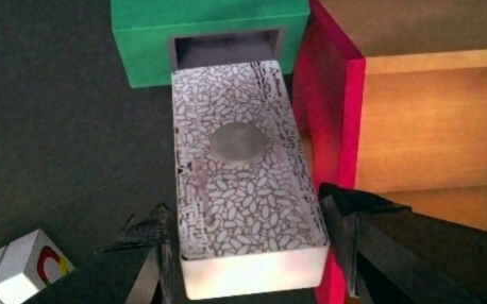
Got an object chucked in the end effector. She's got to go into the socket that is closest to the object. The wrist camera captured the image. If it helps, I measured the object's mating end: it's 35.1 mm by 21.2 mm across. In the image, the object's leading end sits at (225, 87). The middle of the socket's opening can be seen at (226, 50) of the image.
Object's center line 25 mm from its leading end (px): (234, 143)
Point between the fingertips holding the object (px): (244, 205)
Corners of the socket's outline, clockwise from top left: (173, 38), (279, 29), (272, 60), (177, 69)
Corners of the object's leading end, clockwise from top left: (171, 69), (277, 58), (275, 104), (177, 114)
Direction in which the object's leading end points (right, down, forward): [-0.09, -0.75, 0.65]
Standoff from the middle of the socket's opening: 1.65 cm
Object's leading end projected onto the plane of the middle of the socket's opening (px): (220, 45)
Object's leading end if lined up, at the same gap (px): (231, 92)

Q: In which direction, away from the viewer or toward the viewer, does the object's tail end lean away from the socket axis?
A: Toward

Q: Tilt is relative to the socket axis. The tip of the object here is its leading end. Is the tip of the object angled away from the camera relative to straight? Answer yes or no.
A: yes

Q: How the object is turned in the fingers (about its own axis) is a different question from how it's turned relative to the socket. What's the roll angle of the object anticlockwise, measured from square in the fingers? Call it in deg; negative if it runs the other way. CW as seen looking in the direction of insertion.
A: -1

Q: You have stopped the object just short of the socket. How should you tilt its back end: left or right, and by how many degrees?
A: Left, 2°

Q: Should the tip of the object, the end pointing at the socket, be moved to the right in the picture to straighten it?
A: Yes

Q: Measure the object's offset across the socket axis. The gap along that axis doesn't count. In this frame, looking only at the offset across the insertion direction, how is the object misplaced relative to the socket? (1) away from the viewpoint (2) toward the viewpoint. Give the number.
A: 2
